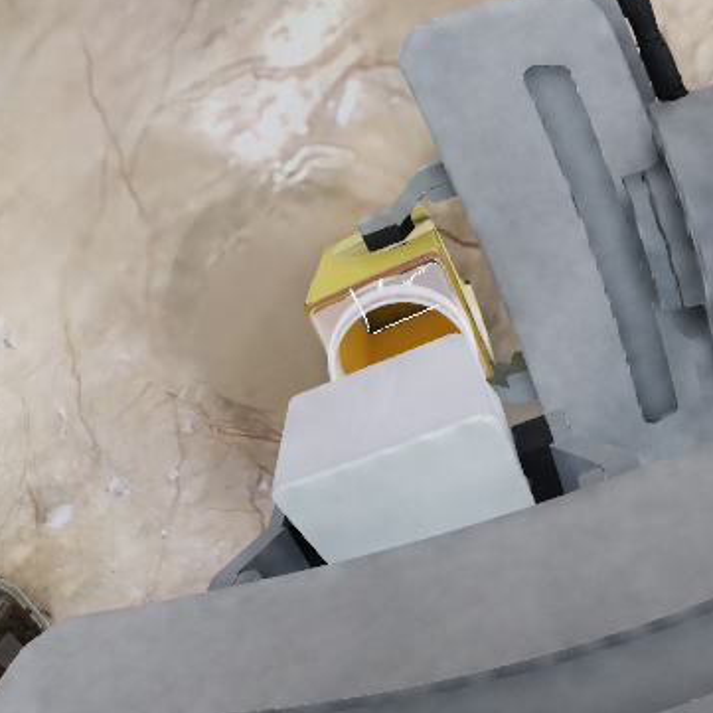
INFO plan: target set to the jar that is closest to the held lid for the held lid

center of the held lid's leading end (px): [408, 430]

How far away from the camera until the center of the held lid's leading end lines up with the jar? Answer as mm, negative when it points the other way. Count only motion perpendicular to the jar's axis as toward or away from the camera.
-4.6
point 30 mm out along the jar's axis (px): [407, 409]

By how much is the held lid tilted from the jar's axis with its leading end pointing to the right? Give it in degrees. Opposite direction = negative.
-2
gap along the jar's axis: 34.3 mm
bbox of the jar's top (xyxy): [330, 298, 476, 433]
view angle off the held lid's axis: 43°
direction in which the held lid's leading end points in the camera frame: [0.00, -0.56, 0.83]
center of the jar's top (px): [403, 369]

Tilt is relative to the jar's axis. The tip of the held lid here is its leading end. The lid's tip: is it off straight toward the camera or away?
Toward, by 15°.

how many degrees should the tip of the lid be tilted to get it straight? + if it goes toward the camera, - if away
-15°
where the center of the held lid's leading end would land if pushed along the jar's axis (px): [403, 382]
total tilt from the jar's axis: 15°
